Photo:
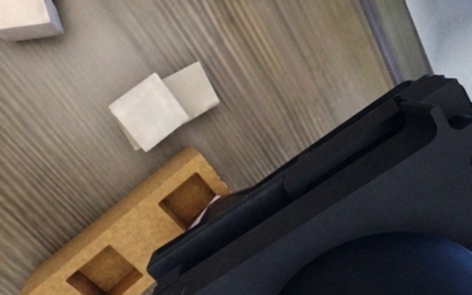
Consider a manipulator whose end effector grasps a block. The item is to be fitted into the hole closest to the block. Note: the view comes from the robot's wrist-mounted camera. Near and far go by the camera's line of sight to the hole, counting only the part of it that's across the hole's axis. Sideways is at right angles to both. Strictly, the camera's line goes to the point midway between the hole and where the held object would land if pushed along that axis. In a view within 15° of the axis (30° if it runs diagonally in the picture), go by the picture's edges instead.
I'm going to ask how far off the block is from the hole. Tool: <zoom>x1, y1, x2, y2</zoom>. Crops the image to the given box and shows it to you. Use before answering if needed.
<zoom>130, 115, 310, 295</zoom>
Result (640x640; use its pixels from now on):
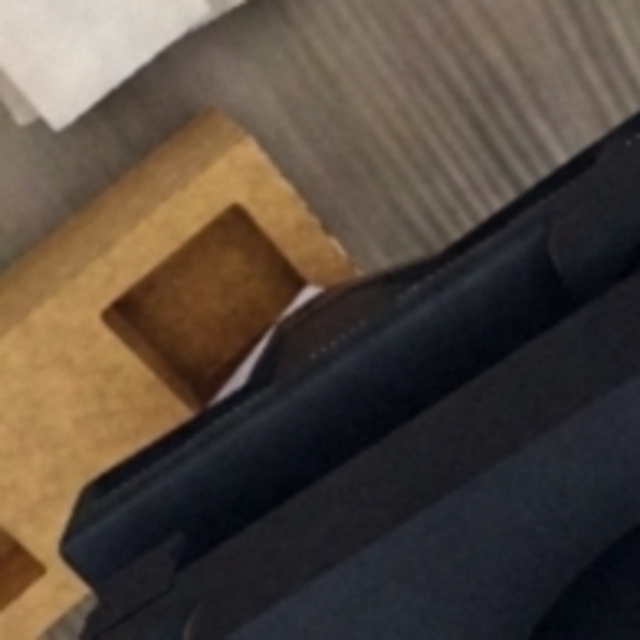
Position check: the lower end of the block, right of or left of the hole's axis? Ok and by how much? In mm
Right, 5.6 mm
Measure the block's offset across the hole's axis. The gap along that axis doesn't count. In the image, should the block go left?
Yes
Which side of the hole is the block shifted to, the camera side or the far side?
The far side, 19.1 mm.
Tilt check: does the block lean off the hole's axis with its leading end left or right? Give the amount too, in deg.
Left, 13.2°
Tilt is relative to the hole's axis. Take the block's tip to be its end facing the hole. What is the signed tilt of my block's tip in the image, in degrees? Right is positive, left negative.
-13.2°
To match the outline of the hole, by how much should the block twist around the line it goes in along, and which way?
Clockwise, 5.1°.
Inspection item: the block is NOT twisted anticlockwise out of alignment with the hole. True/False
False
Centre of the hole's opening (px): (222, 316)
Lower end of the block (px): (312, 402)
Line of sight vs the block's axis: 25.5°
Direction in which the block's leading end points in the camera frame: [-0.45, 0.07, 0.89]
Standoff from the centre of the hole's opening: 8.4 mm
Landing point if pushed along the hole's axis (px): (299, 383)
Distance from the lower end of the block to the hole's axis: 19.8 mm
